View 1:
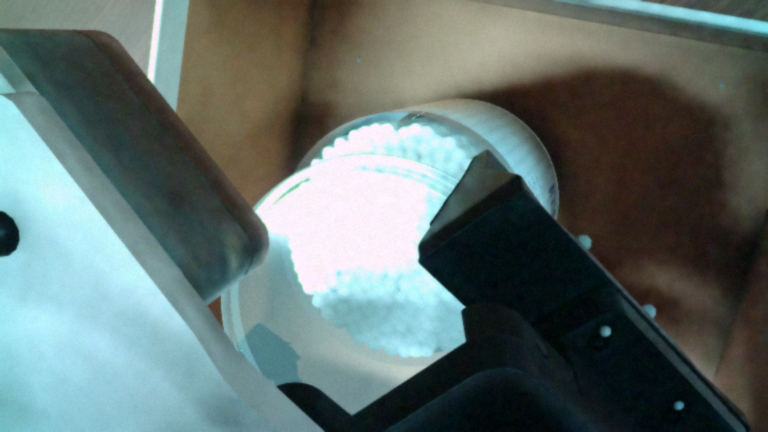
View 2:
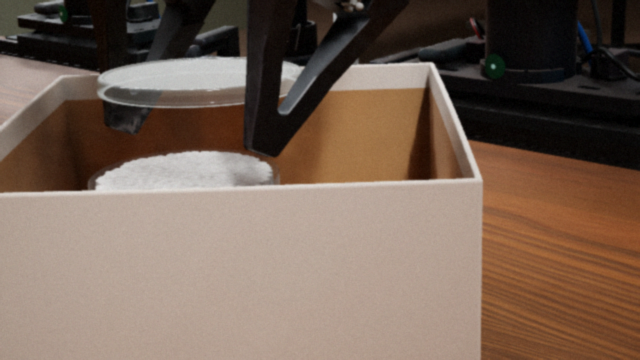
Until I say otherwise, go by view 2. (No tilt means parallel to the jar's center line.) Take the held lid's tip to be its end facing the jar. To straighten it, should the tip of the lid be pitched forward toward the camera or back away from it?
The tip should be pitched back away from the camera.
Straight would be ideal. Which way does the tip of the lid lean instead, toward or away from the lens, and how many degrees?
Toward the lens, 2.8°
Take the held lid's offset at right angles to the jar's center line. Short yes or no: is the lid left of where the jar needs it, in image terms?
No
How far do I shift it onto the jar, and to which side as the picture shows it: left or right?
9.6 mm to the left
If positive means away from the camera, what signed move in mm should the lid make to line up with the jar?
-5.5 mm
